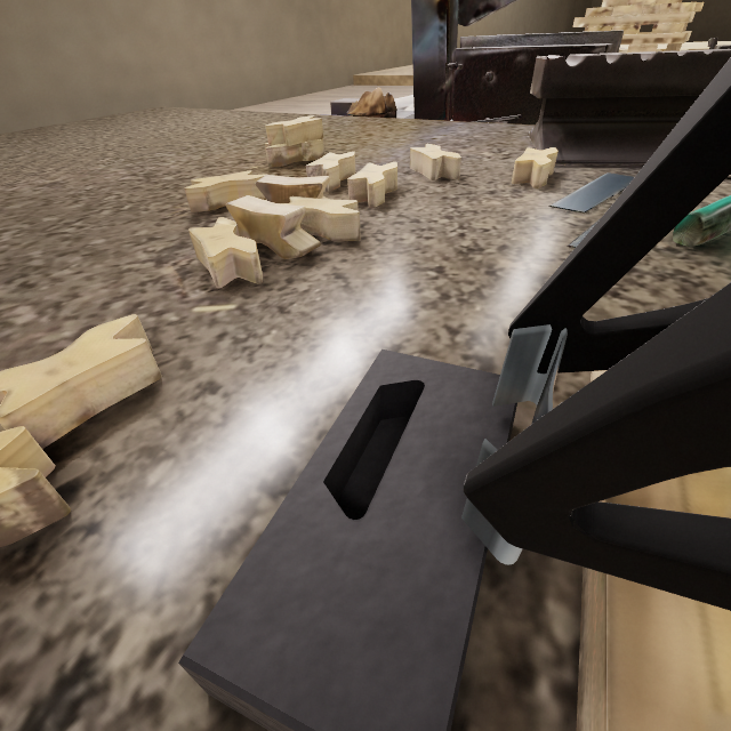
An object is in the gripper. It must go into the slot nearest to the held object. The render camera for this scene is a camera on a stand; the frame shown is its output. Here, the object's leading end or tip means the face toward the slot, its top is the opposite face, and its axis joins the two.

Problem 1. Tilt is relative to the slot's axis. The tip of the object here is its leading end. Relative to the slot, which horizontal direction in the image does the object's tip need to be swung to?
Right
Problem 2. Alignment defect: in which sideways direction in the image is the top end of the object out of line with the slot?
Right
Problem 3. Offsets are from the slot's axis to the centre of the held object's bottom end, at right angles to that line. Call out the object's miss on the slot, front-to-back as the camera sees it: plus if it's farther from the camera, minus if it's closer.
-5.4 mm
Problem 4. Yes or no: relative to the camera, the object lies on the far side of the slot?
No
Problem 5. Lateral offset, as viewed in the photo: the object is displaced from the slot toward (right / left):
Right
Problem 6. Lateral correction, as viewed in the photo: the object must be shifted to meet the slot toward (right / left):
Left
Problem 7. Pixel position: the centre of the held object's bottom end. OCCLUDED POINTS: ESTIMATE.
(504, 461)
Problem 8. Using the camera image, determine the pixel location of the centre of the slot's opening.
(376, 434)
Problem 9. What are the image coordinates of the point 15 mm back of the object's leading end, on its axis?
(520, 415)
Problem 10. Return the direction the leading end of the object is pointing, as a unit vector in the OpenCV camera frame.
[-0.01, 0.77, 0.64]
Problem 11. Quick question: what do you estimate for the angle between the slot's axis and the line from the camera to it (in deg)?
42.0
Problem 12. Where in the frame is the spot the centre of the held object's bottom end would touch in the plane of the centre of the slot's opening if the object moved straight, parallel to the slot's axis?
(502, 469)
